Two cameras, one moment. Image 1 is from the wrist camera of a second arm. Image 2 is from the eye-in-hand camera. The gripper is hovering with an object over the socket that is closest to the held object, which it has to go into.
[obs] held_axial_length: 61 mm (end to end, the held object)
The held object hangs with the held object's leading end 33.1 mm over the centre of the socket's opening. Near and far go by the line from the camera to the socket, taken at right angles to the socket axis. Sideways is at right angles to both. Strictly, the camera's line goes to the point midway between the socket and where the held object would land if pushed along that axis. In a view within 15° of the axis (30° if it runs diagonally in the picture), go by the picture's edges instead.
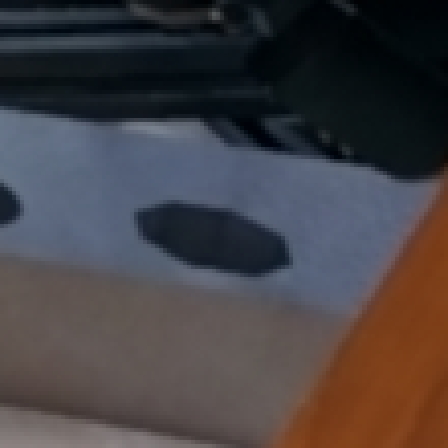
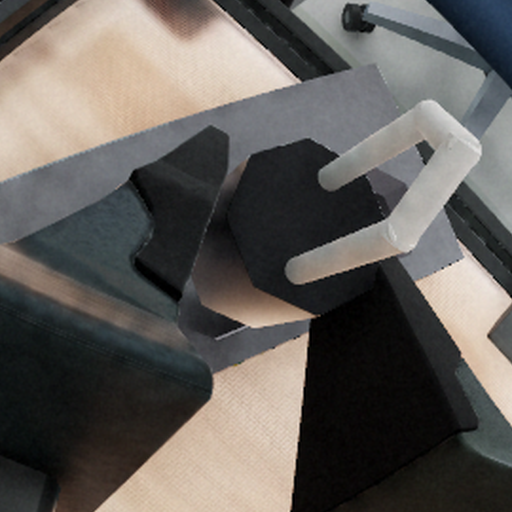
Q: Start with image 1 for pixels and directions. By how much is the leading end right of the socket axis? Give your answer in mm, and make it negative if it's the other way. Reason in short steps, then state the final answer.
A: Leading end at [314, 85], socket at [212, 238]
Gap along the axis ≈ 33.1 mm
Pushed straight in, it lands at [223, 239]
Its miss has a component of 10.4 px right
Scale that way ≈ 5.84 px/mm
Offset = 10.4 / 5.84 = 1.8 mm
=> 1.8
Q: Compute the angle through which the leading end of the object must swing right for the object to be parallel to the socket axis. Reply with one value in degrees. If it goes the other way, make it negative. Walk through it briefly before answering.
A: Leading end at [314, 85]
10 mm back along its center line: [353, 38]
If it were straight, that would be at [343, 35]
The difference has a component of 10.0 px right
At about 6.29 px/mm, that's 10.0 / 6.29 = 1.6 mm
Its rear end leans asin(1.6 / 10) = 9° that way, so its leading end points left
=> 9
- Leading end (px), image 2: [251, 254]
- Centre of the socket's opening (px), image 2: [216, 281]
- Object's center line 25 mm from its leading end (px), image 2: [311, 224]
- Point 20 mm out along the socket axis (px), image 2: [230, 269]
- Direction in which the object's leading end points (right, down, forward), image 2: [-0.42, 0.20, 0.89]
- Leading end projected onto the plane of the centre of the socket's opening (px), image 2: [223, 276]
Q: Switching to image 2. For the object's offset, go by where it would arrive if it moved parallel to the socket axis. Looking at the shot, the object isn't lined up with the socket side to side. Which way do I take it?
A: Left
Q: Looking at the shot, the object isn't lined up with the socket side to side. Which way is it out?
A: Right
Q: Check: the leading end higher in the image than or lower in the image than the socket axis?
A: Higher
